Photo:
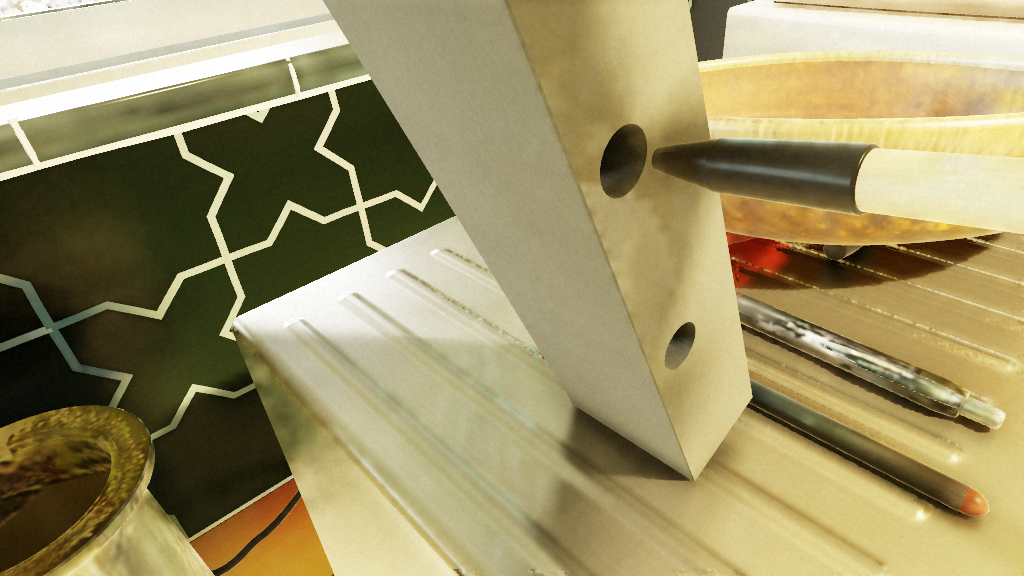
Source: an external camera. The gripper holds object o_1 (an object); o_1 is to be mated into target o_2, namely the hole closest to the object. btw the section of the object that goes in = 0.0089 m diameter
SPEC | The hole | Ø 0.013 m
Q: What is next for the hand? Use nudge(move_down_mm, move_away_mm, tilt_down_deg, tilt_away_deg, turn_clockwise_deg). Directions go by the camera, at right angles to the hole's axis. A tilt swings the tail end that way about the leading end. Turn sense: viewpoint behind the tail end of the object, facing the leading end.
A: nudge(1.9, -2.0, 7, 7, 0)
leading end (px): (658, 158)
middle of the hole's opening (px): (624, 161)
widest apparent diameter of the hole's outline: 77 px
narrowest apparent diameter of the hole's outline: 43 px
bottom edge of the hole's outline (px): (613, 198)
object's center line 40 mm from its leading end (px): (923, 185)
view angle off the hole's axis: 55°
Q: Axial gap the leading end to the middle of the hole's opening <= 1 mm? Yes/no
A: no
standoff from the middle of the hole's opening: 5.1 mm
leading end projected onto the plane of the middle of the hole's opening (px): (633, 152)
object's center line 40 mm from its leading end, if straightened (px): (920, 226)
